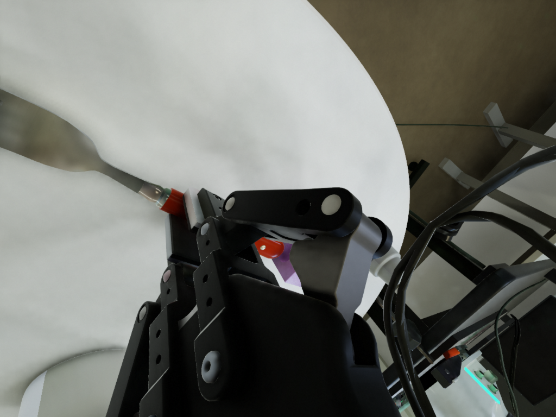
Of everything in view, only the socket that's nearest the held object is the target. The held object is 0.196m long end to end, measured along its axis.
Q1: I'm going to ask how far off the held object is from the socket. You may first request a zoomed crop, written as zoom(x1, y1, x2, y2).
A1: zoom(230, 200, 330, 300)
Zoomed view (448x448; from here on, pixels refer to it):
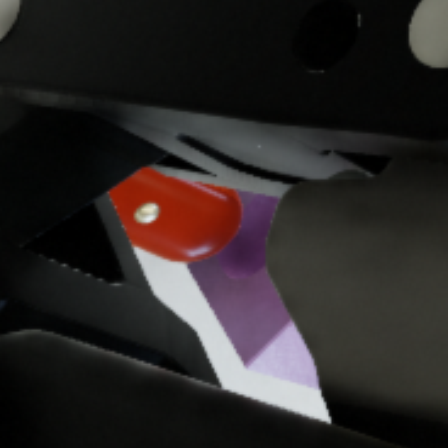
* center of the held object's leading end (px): [228, 233]
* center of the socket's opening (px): [261, 229]
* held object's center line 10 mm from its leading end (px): [185, 213]
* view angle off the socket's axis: 38°
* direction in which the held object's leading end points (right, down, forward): [0.71, 0.42, 0.56]
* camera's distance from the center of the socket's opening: 19.2 cm
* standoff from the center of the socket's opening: 2.4 mm
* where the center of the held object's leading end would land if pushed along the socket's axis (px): [236, 236]
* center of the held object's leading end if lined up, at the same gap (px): [253, 226]
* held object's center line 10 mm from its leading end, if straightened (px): [192, 217]
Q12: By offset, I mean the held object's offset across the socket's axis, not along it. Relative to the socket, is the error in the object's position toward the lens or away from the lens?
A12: Away from the lens
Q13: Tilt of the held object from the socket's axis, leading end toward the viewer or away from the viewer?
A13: toward
